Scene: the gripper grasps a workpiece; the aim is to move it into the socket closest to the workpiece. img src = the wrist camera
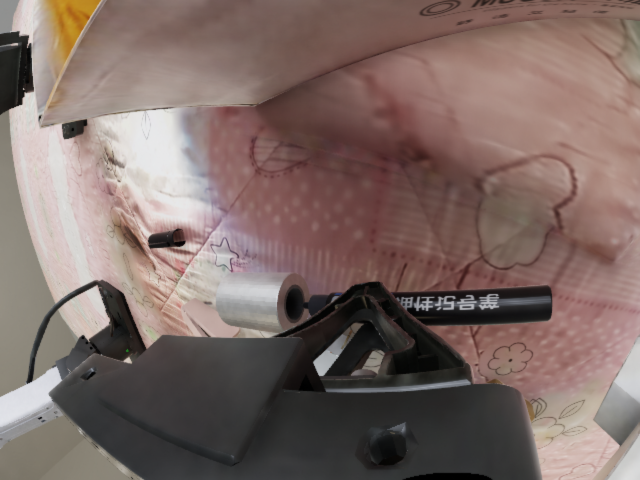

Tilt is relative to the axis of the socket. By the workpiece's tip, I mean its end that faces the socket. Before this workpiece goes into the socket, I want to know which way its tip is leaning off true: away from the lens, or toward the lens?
Away from the lens

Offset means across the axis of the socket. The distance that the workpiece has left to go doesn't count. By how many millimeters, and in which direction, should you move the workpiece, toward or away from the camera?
4.5 mm toward the camera
